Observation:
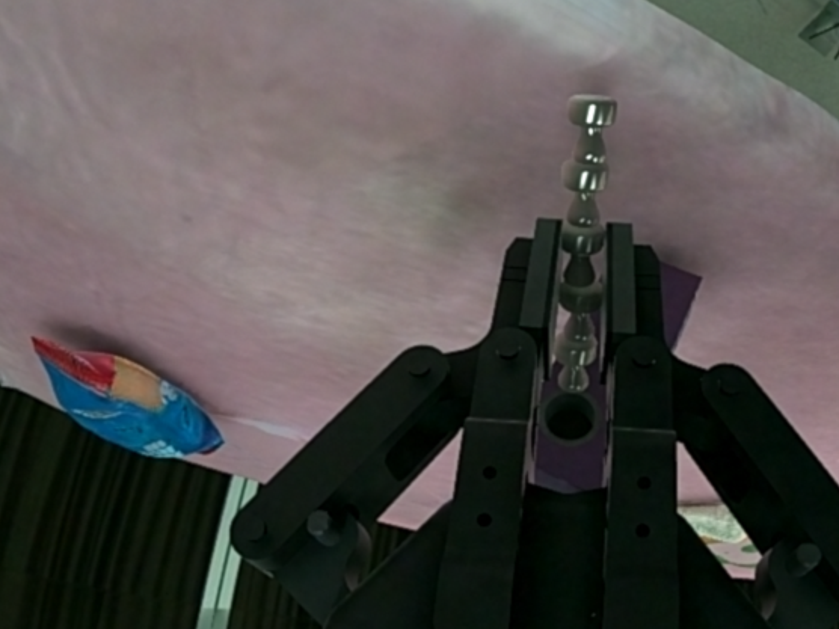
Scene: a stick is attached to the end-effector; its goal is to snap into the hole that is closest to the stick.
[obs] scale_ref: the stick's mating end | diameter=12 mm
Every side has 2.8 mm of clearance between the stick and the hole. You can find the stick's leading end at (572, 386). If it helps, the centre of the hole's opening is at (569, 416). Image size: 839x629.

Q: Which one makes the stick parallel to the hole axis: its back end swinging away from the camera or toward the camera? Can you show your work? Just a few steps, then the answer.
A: If it were straight, the stick would be seen about 25° from end-on
It's seen about 56° from end-on
Its back end leans 56 - 25 = 31° away from the camera, so its leading end points toward the camera
Final answer: Toward
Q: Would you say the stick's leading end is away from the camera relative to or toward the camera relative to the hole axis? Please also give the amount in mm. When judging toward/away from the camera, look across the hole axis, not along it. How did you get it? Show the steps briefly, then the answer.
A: Leading end at (572, 386), hole at (569, 416)
Gap along the axis ≈ 35.2 mm
Pushed straight in, it lands at (571, 429)
Its miss has a component of 13.2 px toward the camera
Scale that way ≈ 2.7 px/mm
Offset = 13.2 / 2.7 = 4.9 mm
Final answer: Toward, 4.9 mm
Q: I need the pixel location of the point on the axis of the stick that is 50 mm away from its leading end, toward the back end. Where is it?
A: (581, 221)
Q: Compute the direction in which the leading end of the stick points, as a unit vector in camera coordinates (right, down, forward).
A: [-0.04, 0.91, 0.42]
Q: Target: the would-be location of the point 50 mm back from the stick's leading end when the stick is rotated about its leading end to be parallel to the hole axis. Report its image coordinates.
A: (576, 290)
